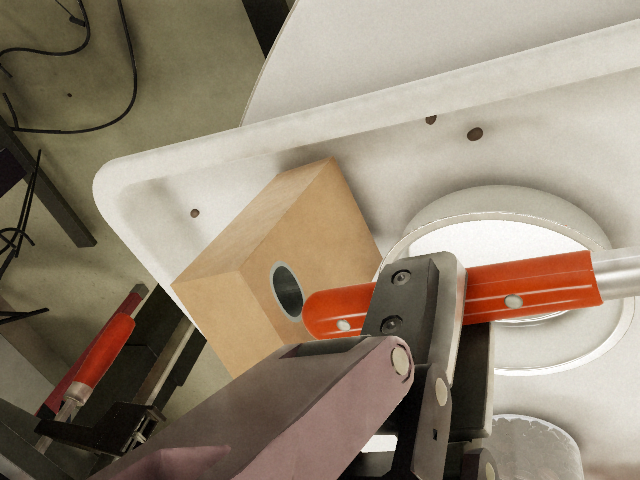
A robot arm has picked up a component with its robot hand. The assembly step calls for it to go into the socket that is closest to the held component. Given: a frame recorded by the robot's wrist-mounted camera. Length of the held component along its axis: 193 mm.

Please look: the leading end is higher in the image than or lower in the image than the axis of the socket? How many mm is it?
lower, 10 mm
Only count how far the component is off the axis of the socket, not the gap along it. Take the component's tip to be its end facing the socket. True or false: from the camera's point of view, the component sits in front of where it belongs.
True
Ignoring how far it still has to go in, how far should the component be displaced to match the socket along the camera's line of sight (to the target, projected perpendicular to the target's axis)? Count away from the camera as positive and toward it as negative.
+5 mm
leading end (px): (306, 319)
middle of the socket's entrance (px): (288, 291)
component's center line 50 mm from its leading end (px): (452, 298)
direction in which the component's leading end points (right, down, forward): [-0.82, 0.20, 0.53]
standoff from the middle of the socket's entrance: 9 mm
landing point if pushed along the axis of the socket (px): (284, 322)
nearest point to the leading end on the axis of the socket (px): (309, 287)
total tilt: 1°
